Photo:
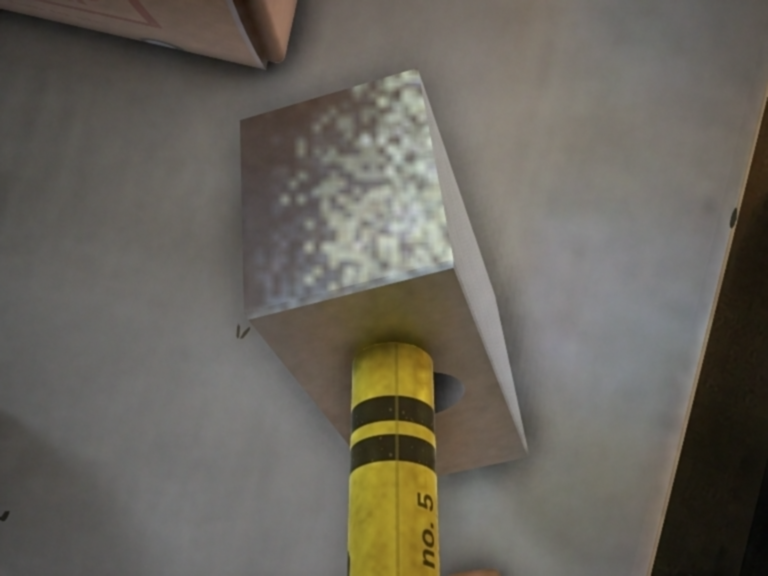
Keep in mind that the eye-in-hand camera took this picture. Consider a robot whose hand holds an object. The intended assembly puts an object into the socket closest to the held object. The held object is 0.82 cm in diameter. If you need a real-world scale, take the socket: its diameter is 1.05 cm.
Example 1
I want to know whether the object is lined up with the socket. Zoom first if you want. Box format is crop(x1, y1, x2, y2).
crop(140, 176, 540, 576)
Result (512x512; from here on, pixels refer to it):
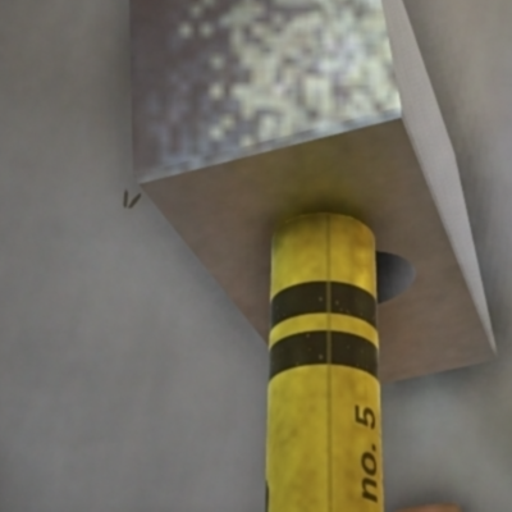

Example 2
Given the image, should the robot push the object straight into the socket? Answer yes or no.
No. Swing the object's tail end 6 degrees right, pivoting on its leading end. Move the object 2.1 mm right and 9.3 mm farther from the camera. Then slide it straight in.
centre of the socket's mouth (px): (355, 281)
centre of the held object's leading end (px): (323, 236)
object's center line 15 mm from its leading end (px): (323, 416)
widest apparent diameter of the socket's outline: 121 px
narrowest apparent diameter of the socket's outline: 56 px

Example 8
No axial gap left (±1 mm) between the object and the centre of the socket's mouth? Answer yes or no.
yes
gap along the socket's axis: 0.5 mm
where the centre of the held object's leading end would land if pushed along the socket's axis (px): (322, 231)
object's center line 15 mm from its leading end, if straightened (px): (346, 415)
